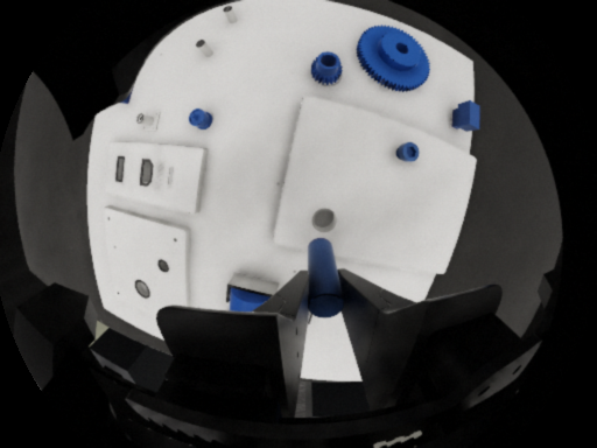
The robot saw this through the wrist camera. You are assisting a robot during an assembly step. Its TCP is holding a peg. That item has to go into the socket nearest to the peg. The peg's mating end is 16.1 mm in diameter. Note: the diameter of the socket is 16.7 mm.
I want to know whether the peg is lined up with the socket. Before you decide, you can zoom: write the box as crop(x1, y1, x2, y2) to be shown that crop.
crop(240, 170, 380, 310)
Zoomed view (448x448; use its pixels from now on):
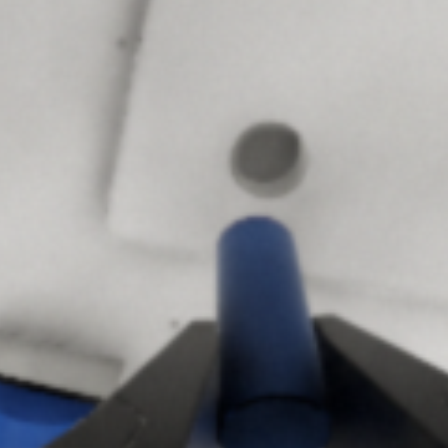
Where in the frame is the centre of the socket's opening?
[269, 160]
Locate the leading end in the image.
[255, 250]
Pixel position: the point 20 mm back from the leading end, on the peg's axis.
[262, 310]
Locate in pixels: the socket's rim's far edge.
[280, 197]
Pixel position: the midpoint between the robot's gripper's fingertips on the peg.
[254, 348]
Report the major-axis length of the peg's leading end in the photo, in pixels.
81
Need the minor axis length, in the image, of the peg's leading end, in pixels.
69
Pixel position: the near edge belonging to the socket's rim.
[258, 123]
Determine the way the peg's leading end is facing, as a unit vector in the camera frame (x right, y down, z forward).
[0.03, -0.42, 0.91]
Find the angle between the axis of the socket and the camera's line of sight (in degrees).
14
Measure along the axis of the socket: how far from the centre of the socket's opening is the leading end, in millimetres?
Unclear when looking along the axis: probably 9 to 24 mm. A look from the side would settle it.
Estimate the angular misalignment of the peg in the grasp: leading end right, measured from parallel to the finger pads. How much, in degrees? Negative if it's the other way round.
+2
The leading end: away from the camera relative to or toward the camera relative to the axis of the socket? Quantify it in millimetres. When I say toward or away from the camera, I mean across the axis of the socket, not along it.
13 mm away
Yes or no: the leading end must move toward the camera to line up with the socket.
Yes
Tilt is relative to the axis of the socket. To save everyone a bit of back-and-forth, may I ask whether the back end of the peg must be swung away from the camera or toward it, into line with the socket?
Toward
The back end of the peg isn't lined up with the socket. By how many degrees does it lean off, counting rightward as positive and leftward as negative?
-4°
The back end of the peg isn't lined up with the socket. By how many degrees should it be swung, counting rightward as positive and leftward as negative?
+4°
